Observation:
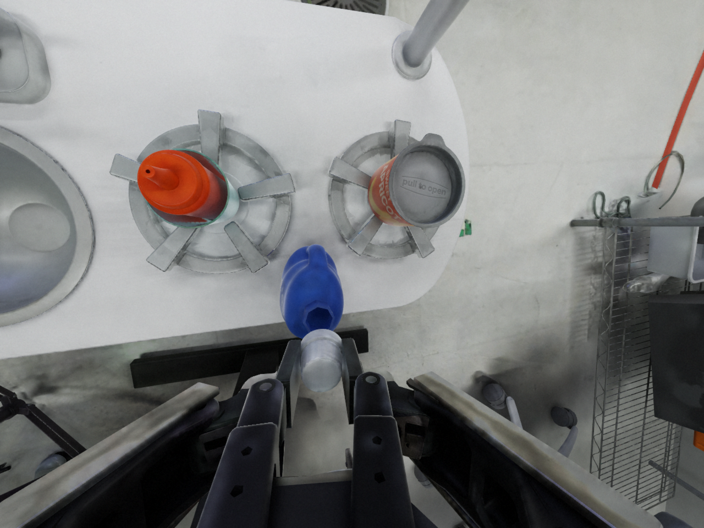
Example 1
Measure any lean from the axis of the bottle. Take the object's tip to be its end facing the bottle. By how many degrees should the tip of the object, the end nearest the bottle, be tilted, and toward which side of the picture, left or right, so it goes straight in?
8° to the left
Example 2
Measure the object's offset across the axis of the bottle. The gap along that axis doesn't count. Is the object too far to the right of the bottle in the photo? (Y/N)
N
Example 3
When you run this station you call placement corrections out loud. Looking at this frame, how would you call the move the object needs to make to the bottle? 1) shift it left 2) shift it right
2
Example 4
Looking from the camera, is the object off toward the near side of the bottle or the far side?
Far side
